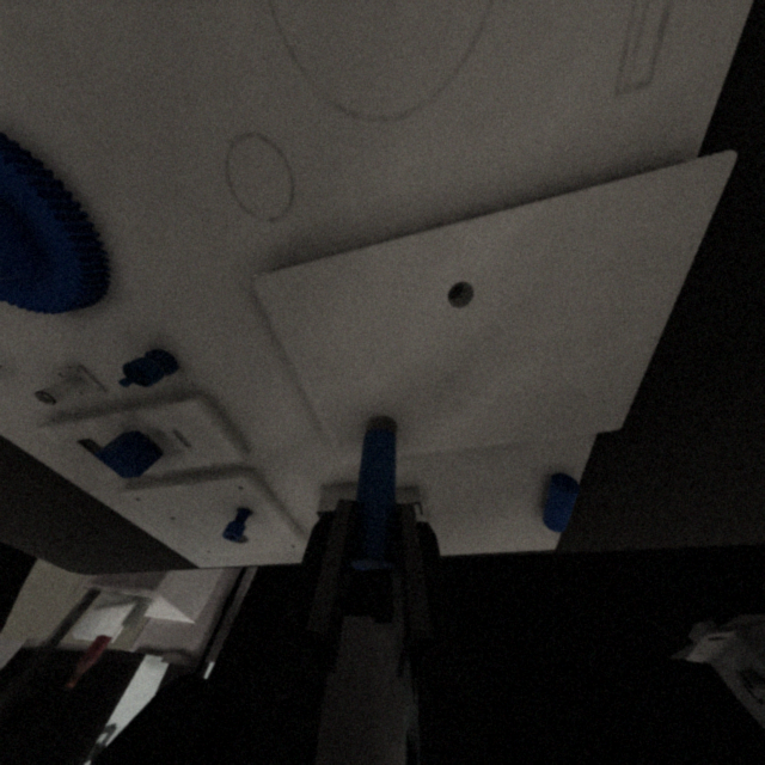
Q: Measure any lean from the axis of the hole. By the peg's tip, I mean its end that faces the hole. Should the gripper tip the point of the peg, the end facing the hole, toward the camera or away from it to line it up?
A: Away from it
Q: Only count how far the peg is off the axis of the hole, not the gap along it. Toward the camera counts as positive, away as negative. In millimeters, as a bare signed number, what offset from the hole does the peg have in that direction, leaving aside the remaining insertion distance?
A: 2.1
